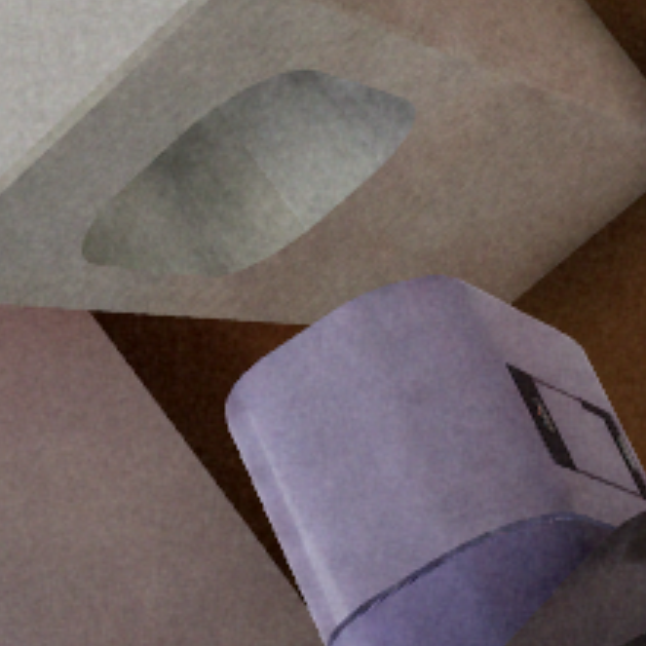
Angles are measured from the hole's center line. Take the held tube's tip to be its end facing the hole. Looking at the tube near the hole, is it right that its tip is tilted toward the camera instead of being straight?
No
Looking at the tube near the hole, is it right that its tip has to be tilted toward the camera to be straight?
Yes
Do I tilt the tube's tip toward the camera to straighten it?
Yes.
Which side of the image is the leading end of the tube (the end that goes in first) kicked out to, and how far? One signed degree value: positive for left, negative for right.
-9.8°
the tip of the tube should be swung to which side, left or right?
left
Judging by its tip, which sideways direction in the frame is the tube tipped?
Right
